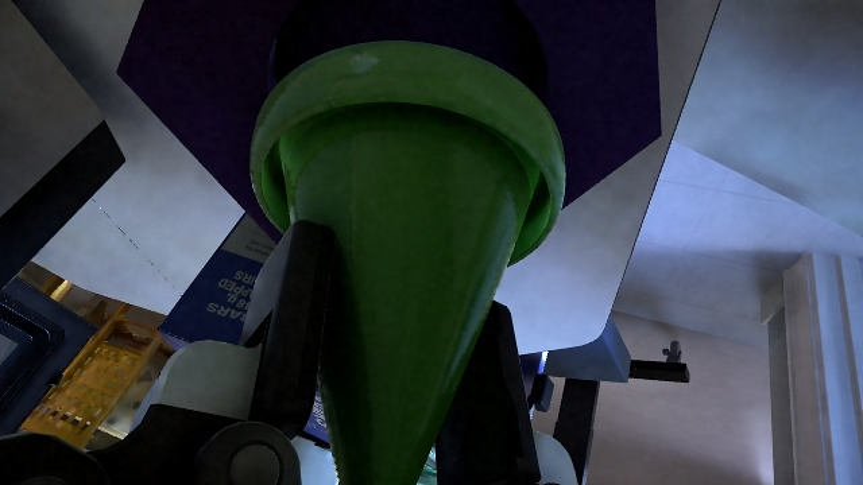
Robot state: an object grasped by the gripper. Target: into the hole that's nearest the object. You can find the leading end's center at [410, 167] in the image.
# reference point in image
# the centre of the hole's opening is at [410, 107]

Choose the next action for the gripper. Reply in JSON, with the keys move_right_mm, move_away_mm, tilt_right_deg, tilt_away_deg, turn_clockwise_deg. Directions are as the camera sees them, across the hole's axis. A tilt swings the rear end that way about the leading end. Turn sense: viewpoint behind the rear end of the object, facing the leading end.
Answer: {"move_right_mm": 0.3, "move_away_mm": 1.4, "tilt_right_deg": 5, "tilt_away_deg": -9, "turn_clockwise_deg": 0}
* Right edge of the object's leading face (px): [559, 176]
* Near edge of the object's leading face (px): [404, 35]
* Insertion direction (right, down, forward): [-0.04, -0.74, 0.67]
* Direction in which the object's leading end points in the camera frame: [0.06, -0.84, 0.55]
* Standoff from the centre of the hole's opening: 2.7 cm
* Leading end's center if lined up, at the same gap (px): [411, 172]
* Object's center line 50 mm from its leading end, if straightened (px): [414, 356]
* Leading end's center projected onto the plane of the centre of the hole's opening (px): [409, 103]
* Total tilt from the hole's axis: 11 deg
